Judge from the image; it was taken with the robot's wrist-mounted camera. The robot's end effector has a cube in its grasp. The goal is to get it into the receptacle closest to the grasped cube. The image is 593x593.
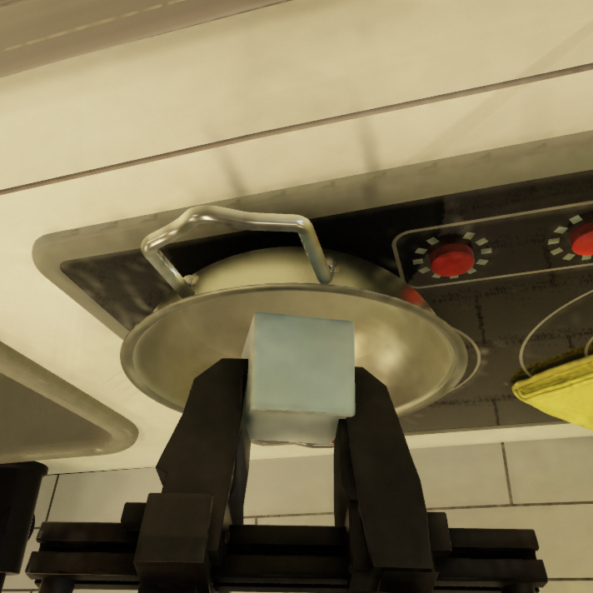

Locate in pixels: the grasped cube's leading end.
(296, 337)
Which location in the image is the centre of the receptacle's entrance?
(295, 376)
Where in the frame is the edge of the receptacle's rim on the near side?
(296, 292)
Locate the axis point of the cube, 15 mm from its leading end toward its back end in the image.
(295, 393)
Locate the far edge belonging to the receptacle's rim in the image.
(294, 427)
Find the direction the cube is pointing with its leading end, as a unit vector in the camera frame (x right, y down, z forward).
[0.01, -0.89, 0.46]
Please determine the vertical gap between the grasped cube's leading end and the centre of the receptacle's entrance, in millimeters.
1.4
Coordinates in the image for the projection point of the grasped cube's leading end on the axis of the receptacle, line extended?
(295, 380)
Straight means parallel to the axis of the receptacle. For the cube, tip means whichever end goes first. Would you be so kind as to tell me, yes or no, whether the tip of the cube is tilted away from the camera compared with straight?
No
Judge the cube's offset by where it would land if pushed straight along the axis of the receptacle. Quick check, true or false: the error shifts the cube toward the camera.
True
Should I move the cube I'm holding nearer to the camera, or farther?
I should move it farther.
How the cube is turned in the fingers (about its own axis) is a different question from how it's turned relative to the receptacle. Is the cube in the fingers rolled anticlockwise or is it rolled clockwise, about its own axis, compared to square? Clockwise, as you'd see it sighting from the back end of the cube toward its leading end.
Clockwise
